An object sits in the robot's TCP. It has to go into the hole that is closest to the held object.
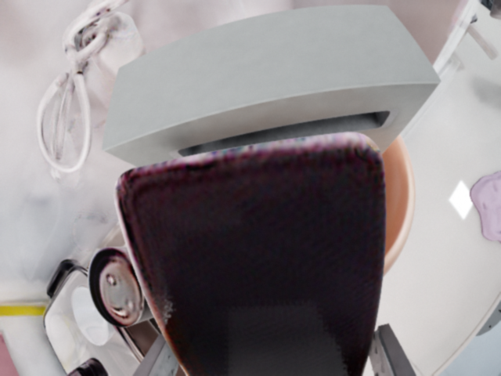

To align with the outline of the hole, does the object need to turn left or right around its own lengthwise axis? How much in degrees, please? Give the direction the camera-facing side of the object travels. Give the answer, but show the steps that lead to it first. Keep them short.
Across its leading end, its midline runs from [124, 170] to [359, 129]
Matched to the hole, that would run from [127, 169] to [361, 129]
So it's rolled about 3° right
So: left, 3°
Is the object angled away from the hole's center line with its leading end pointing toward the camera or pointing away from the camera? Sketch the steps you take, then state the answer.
If it were straight, the object would be seen about 65° from end-on
It's seen about 88° from end-on
Its back end leans 88 - 65 = 23° away from the camera, so its leading end points toward the camera
So: toward
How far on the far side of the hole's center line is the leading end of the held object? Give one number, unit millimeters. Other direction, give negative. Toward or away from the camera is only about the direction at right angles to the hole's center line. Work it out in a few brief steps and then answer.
Leading end at [230, 147], hole at [285, 134]
Gap along the axis ≈ 12.3 mm
Pushed straight in, it lands at [226, 108]
Its miss has a component of 34.9 px toward the camera
Scale that way ≈ 1.56 px/mm
Offset = 34.9 / 1.56 = 22.4 mm
So: -22.4
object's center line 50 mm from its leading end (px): [259, 309]
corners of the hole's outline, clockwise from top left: [175, 150], [392, 110], [381, 127], [191, 162]
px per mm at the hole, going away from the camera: 1.2
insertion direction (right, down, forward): [-0.12, -0.96, 0.24]
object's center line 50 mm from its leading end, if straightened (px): [254, 346]
